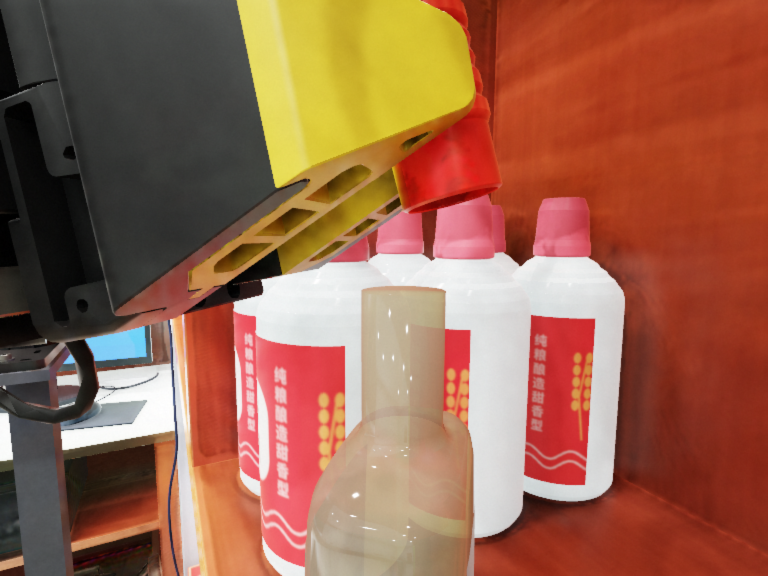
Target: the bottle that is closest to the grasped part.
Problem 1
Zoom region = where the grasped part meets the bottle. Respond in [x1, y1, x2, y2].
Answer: [330, 60, 610, 340]
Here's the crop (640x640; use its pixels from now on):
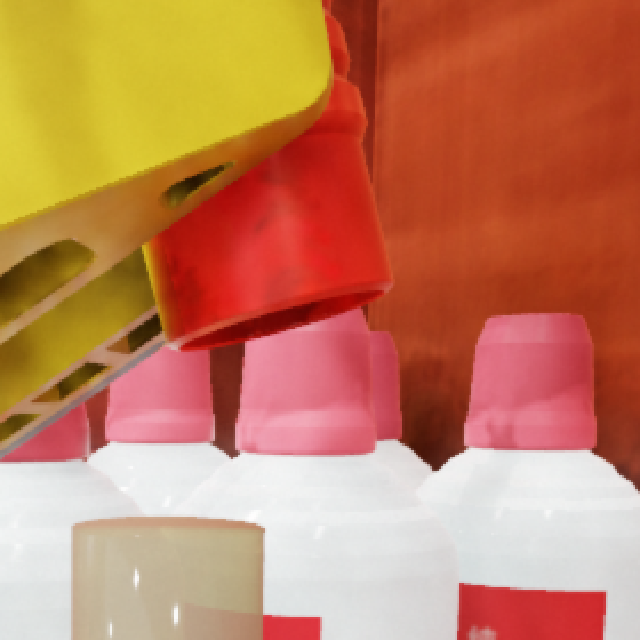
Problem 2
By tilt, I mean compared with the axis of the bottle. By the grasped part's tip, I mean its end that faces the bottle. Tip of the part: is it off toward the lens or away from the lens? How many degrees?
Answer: Toward the lens, 3°
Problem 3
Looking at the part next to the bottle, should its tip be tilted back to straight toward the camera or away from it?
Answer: Its tip should be tilted back away from the camera.
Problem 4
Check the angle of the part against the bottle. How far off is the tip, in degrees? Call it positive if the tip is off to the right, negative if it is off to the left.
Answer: +15°
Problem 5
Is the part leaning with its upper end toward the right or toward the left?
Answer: Its upper end is leaning toward the left.
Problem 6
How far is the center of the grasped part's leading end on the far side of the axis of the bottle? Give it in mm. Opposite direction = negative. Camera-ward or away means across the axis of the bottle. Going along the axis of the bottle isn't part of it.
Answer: -2
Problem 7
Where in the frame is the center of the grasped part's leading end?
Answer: (280, 322)
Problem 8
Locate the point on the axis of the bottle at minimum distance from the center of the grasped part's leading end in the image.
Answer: (169, 324)
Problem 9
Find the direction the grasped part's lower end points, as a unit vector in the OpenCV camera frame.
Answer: [0.25, 0.97, 0.05]
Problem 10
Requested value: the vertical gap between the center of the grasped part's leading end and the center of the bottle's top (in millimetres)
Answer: 19 mm
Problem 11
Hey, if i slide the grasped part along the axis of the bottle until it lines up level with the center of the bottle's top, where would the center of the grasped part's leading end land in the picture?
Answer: (275, 531)
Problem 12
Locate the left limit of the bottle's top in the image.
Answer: (71, 525)
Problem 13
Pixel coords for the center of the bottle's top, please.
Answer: (167, 526)
